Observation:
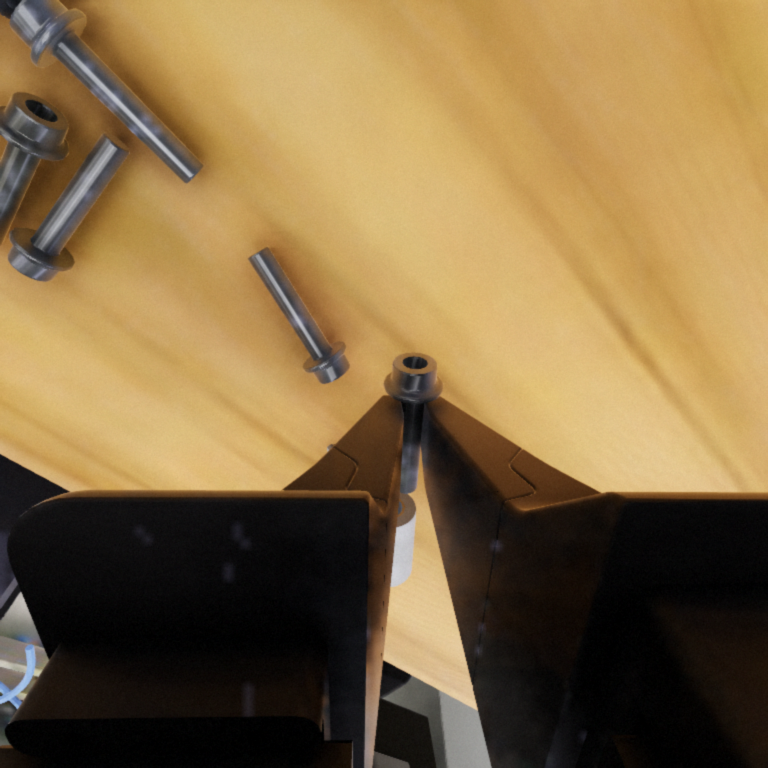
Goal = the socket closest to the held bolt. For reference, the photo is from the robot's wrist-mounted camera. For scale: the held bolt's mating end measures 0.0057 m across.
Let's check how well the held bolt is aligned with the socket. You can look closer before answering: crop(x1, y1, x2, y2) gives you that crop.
crop(310, 390, 510, 590)
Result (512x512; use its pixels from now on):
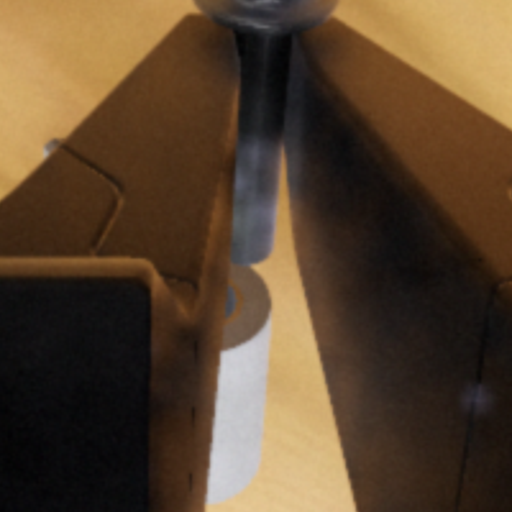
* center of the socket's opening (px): (204, 299)
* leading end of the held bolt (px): (244, 246)
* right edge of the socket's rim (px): (237, 301)
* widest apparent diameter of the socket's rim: 66 px
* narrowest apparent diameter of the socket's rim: 49 px
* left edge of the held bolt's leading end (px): (215, 244)
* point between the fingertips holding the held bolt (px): (245, 68)
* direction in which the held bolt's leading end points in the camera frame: [-0.03, 0.84, 0.54]
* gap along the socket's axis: 10 mm
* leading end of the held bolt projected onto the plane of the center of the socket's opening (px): (240, 317)
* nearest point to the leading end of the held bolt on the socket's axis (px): (206, 229)

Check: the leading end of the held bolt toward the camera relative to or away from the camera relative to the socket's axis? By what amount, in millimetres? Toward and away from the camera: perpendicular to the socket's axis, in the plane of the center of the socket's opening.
2 mm toward

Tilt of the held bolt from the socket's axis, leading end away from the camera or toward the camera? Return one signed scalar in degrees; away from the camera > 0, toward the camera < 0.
0
